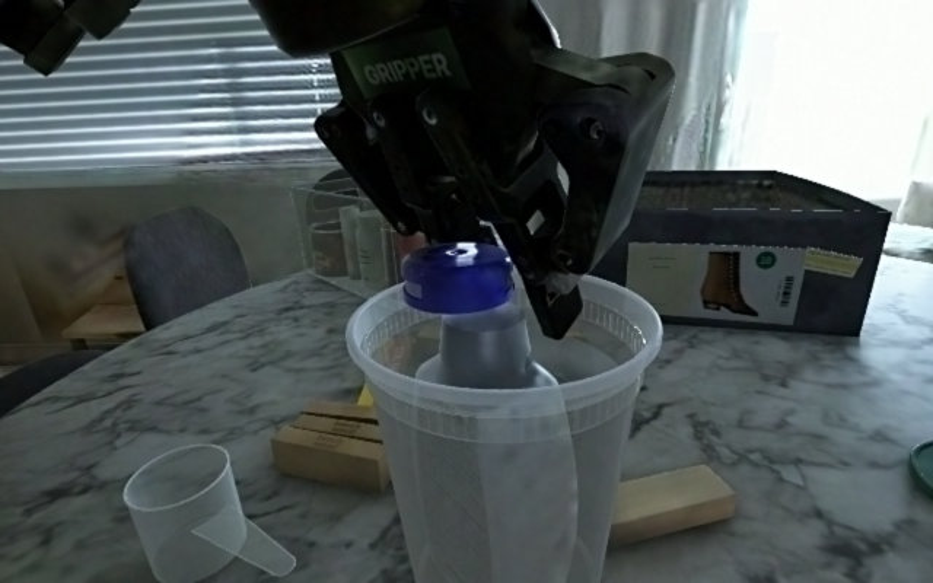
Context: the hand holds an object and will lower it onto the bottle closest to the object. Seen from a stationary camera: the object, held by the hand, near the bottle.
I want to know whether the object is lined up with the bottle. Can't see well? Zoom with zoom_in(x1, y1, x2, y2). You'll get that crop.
zoom_in(350, 160, 580, 390)
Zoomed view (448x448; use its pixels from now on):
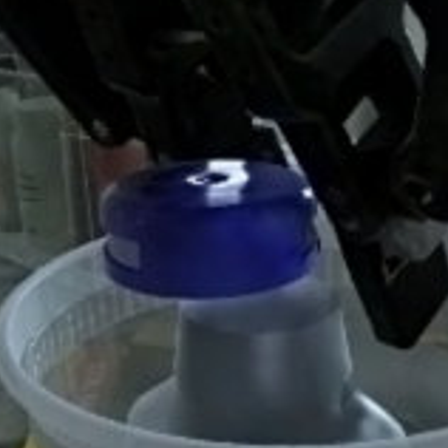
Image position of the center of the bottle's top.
(259, 299)
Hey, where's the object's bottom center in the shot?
(211, 260)
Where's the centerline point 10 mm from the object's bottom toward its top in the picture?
(208, 209)
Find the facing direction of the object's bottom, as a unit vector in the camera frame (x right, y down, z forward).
[0.04, 0.94, 0.33]
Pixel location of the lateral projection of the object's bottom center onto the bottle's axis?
(258, 261)
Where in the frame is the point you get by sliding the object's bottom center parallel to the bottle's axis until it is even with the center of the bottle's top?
(213, 297)
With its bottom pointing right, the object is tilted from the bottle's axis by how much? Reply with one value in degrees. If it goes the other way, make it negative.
-0.3
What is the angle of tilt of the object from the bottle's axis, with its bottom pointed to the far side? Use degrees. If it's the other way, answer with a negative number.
-1.0
